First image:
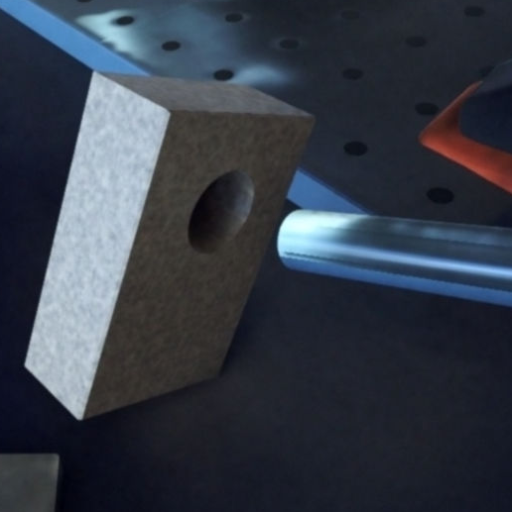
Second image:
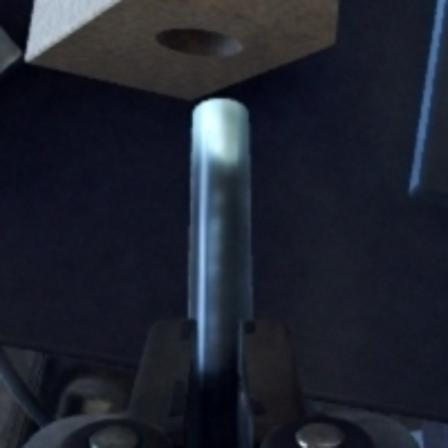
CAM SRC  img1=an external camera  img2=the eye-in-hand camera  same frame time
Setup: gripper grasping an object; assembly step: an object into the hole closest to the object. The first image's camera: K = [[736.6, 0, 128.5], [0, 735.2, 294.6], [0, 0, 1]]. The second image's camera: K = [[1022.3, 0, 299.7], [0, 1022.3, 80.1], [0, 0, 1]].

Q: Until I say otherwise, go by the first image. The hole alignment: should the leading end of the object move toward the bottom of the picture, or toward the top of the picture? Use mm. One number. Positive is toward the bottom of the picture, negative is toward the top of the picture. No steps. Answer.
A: 2.6
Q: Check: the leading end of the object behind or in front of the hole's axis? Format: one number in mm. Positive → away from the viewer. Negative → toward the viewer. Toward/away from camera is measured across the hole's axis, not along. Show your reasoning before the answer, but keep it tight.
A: The first image: leading end at x=295, y=239, hole at x=221, y=212
The second image: leading end at x=220, y=113, hole at x=198, y=42
Let g be the gap along the axis, d the offset away from the first image's camera, and s the offset downward in the first image
s ≈ -2.6 mm
In the first image it looks 12.7 mm out along the axis: 0.83 g + 0.56 d + 0.01 s = 12.7
In the second image it looks 5.4 mm across the axis (right is positive): 0.69 d - 0.72 s = 5.4
Solving: g = 11.9 mm, d = 5.1 mm
Answer: 5.1
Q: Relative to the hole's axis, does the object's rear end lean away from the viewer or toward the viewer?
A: toward
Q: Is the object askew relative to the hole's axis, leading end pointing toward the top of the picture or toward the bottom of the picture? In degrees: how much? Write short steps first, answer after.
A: Leading end at x=295, y=239
20 mm back along its center line: x=405, y=253
If it were straight, that would be at x=398, y=300
The difference has a component of 42.8 px toward the top of the picture
At about 6.93 px/mm, that's 42.8 / 6.93 = 6.2 mm
Its rear end leans asin(6.2 / 20) = 18° that way, so its leading end points toward the bottom of the picture
Answer: down, 18°
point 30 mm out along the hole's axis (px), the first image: x=366, y=301
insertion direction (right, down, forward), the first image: [-0.63, -0.50, 0.59]
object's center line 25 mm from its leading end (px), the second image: x=220, y=238
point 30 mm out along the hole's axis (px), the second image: x=178, y=208
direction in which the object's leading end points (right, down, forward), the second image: [-0.04, -0.80, 0.59]
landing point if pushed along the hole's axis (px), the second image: x=227, y=49
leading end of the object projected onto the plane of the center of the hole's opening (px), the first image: x=243, y=208
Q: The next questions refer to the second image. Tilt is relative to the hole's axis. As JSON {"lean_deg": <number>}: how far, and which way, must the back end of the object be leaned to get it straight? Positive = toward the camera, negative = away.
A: {"lean_deg": -21}
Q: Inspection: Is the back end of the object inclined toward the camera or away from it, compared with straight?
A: The back end is inclined 21° toward the camera.
